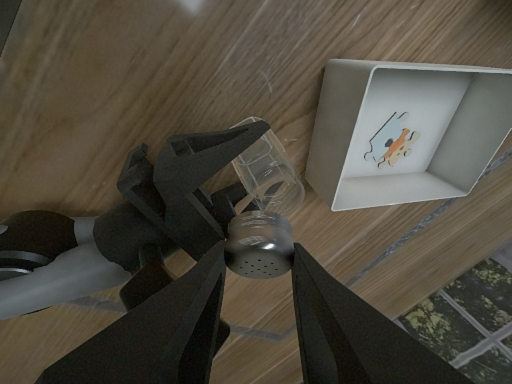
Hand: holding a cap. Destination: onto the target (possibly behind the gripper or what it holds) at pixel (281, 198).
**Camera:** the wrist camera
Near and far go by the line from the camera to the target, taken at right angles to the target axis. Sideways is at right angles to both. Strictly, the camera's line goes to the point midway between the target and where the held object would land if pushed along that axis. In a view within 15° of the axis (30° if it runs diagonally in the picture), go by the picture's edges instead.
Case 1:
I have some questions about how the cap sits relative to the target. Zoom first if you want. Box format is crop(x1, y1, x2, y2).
crop(140, 160, 350, 370)
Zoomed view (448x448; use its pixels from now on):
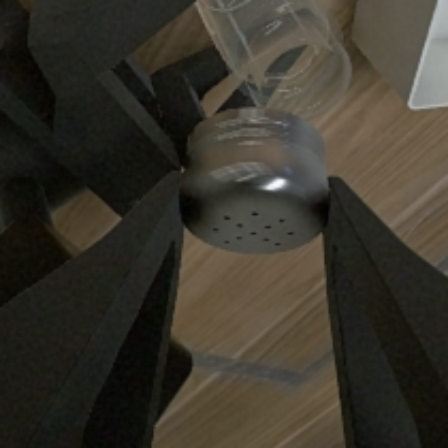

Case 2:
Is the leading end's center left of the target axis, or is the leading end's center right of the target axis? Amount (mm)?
left, 19 mm

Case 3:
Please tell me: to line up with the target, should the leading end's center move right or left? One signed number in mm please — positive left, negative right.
-19

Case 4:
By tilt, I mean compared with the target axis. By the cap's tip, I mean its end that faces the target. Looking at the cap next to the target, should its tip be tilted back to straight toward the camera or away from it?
Its tip should be tilted back away from the camera.

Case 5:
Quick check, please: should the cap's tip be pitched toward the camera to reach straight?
No

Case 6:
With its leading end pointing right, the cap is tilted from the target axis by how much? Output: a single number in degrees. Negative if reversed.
19.2
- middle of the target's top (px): (302, 82)
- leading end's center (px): (256, 149)
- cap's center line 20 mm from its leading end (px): (253, 227)
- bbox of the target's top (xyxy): [252, 37, 351, 123]
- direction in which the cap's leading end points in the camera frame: [0.04, -0.73, 0.69]
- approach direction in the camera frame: [-0.23, -0.54, 0.81]
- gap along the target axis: 22 mm
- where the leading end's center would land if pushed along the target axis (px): (236, 96)
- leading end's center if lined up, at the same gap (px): (331, 132)
